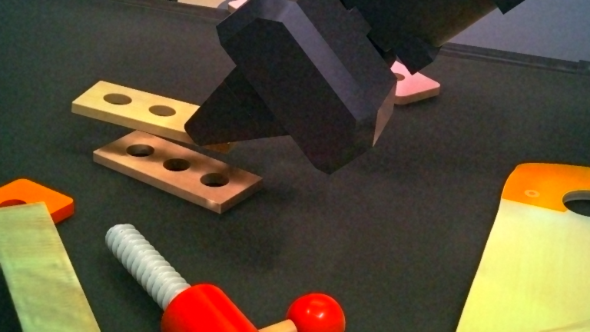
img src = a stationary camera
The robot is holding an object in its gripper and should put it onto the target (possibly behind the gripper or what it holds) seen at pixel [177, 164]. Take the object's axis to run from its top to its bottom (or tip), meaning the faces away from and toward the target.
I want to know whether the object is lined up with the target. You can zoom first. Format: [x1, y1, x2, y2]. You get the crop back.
[0, 2, 330, 332]
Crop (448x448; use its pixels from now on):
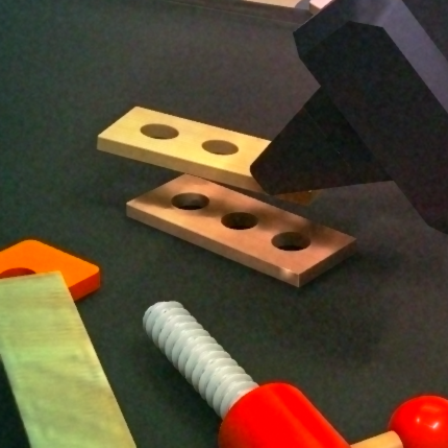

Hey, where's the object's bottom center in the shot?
[218, 161]

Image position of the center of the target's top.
[240, 220]

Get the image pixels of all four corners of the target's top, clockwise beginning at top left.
[123, 202], [187, 171], [359, 238], [299, 275]

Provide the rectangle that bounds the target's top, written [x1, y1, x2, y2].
[123, 171, 359, 275]

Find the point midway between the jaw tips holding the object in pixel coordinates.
[277, 167]

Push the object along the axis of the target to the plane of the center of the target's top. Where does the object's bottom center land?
[218, 204]

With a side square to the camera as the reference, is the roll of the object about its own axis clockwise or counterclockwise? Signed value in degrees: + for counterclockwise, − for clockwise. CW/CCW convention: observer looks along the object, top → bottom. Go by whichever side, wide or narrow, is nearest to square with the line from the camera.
-18.7

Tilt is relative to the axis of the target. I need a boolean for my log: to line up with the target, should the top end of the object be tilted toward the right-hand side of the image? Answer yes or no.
no

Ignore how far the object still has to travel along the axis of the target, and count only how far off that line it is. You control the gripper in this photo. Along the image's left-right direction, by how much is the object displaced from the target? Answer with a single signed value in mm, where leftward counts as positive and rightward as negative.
+7.0 mm

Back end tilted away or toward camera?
away

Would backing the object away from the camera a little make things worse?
Yes

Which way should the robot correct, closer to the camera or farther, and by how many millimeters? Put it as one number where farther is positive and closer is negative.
-10.5 mm

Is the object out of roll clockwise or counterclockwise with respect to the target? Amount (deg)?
Counterclockwise, 19.1°
